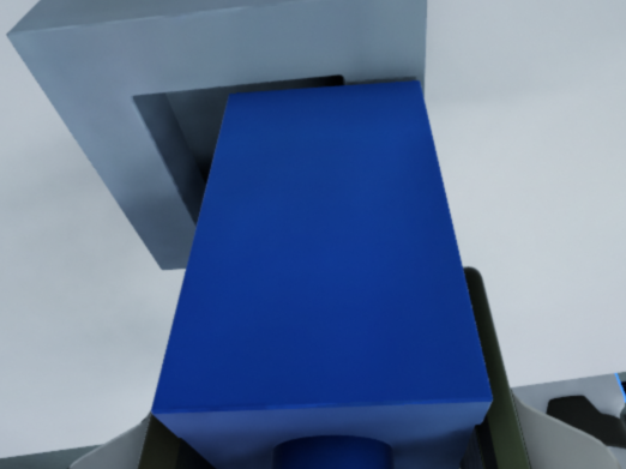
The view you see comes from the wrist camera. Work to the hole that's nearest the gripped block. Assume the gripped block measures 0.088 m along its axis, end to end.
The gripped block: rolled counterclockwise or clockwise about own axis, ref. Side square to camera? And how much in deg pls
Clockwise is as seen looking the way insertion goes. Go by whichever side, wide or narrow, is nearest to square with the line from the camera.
5° counterclockwise
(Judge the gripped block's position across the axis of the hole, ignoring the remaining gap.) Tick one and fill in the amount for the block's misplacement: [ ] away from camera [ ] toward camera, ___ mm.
Toward camera, 6.9 mm
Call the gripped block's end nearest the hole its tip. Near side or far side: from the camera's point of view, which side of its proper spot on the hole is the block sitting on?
Near side
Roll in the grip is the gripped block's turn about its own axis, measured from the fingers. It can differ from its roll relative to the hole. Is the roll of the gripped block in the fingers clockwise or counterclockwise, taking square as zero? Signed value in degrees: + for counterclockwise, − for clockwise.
-1
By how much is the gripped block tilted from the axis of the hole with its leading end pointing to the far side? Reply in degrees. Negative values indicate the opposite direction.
-1
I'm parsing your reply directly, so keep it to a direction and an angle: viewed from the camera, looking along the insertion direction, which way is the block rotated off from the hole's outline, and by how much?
clockwise 2°
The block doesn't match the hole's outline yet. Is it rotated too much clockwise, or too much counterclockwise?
It's rotated too much clockwise.
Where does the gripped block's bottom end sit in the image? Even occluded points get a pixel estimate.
[331, 156]
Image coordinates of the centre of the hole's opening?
[259, 164]
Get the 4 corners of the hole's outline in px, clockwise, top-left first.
[129, 96], [343, 74], [359, 217], [198, 230]
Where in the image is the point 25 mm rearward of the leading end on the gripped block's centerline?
[331, 231]
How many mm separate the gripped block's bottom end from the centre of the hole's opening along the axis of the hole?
1.9 mm
